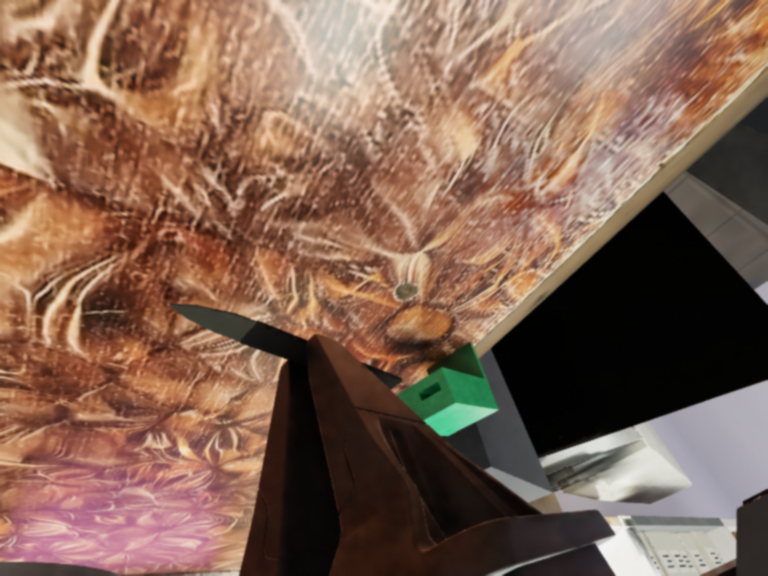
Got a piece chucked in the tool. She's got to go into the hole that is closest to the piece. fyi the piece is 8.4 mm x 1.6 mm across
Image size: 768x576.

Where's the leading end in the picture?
(394, 385)

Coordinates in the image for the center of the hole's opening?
(429, 391)

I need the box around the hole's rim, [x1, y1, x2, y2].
[418, 381, 441, 401]

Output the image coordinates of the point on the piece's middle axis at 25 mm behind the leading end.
(344, 367)

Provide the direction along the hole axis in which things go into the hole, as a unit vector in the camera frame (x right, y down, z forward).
[0.64, 0.29, 0.71]

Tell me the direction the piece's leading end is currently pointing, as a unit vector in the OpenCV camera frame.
[0.65, 0.40, 0.64]

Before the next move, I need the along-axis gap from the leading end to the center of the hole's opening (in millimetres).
25

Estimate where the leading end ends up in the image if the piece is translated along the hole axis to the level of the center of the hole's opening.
(432, 392)

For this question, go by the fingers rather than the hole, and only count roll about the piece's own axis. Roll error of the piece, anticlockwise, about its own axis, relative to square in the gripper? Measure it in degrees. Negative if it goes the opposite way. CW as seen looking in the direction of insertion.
-1

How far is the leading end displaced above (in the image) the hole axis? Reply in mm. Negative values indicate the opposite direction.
0

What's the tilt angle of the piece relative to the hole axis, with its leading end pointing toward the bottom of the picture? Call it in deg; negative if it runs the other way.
7

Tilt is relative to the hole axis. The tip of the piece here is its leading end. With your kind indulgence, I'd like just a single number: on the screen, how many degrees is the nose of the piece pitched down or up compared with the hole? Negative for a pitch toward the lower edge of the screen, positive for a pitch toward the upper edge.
-7°

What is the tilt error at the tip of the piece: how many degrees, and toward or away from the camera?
3° toward the camera

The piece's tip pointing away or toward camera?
toward

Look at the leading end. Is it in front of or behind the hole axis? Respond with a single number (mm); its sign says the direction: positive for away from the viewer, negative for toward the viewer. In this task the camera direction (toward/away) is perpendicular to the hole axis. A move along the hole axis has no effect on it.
-2

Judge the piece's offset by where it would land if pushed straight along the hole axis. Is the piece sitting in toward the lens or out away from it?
in

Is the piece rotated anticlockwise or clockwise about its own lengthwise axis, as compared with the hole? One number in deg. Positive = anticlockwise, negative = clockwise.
8
